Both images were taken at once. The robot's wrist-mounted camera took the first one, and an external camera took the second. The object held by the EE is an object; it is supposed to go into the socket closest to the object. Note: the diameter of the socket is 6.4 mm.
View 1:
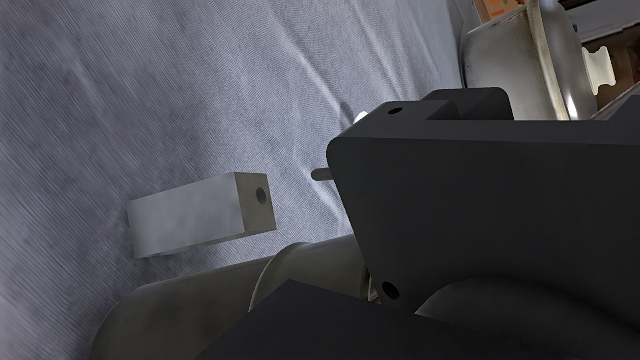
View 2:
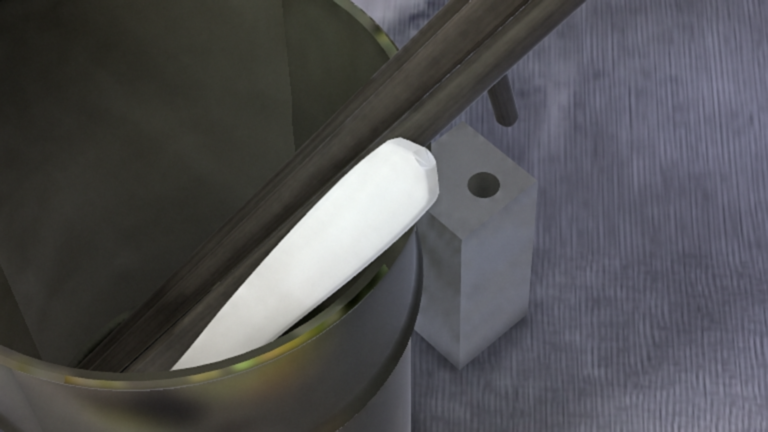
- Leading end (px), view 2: [508, 120]
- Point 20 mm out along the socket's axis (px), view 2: [485, 121]
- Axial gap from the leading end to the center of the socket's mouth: 20.5 mm
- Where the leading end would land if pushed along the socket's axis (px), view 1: [264, 188]
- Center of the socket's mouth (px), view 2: [483, 185]
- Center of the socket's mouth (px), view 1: [261, 195]

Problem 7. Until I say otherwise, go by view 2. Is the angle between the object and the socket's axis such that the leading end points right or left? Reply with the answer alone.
Right

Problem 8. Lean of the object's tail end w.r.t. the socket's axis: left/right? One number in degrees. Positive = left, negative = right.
12
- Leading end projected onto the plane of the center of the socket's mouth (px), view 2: [504, 186]
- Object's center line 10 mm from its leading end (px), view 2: [498, 87]
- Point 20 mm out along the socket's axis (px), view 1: [309, 183]
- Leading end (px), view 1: [313, 175]

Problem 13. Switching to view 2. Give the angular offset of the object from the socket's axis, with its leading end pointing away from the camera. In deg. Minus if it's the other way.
1

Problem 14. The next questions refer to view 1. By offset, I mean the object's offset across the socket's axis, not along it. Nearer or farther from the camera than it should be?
farther

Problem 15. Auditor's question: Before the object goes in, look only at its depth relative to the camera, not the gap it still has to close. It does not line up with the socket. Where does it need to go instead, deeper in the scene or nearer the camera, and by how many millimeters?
Nearer the camera, 3.4 mm
